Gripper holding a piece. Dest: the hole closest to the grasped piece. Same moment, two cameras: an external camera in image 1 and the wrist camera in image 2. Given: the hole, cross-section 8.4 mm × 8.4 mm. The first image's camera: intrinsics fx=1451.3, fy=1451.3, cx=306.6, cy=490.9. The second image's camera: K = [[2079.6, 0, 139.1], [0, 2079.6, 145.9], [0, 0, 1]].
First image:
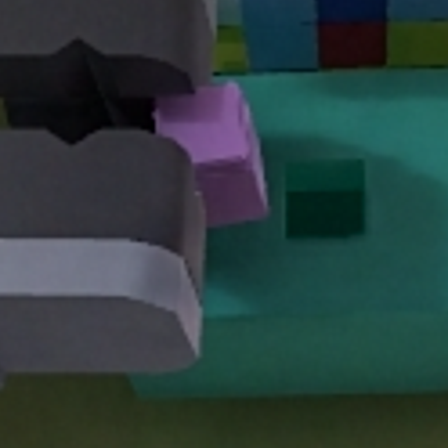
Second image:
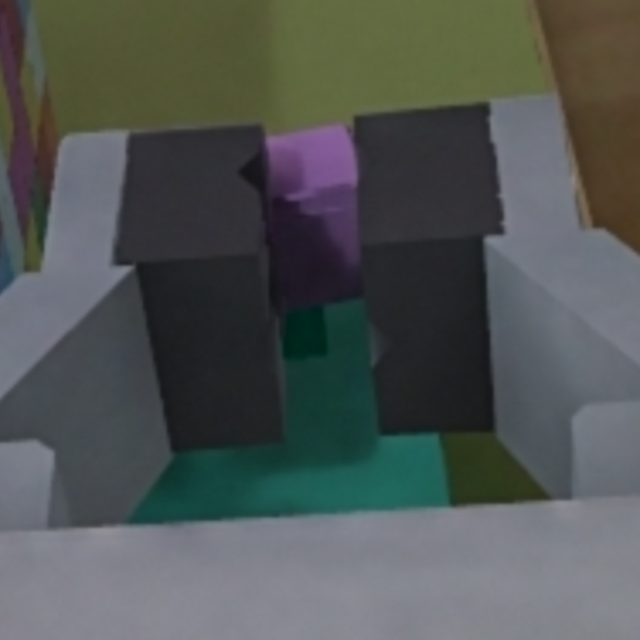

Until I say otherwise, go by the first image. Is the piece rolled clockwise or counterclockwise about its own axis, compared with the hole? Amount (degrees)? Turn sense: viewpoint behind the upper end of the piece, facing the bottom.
counterclockwise, 7°
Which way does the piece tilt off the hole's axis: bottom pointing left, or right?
right
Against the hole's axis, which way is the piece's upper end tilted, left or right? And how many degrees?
left, 4°
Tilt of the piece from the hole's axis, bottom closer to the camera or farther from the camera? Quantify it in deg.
closer, 1°
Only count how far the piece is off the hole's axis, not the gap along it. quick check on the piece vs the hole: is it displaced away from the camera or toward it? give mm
toward the camera, 3.6 mm
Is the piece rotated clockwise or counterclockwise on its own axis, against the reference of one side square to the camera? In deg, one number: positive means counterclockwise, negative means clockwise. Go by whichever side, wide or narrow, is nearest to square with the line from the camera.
-12
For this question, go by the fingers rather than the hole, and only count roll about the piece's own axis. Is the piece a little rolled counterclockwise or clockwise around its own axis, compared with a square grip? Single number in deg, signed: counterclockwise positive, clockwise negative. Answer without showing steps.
10
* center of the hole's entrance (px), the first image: (323, 198)
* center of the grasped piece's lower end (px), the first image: (222, 186)
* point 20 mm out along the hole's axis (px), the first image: (316, 97)
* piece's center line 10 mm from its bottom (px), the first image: (202, 133)
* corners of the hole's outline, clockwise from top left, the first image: (281, 161), (364, 159), (366, 236), (281, 238)
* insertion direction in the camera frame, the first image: [0.04, 0.24, 0.97]
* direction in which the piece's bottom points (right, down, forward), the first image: [0.12, 0.25, 0.96]
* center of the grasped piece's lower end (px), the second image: (322, 271)
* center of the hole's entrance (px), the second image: (275, 328)
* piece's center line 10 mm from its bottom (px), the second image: (310, 174)
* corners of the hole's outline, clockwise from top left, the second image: (225, 302), (322, 292), (328, 356), (227, 366)
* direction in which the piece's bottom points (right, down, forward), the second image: [0.15, 0.76, 0.63]
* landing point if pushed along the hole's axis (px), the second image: (337, 394)
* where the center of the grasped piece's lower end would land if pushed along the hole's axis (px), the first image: (235, 244)
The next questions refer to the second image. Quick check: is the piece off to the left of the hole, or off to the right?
It's off to the right.
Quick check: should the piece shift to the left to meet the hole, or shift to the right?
It should shift to the left.
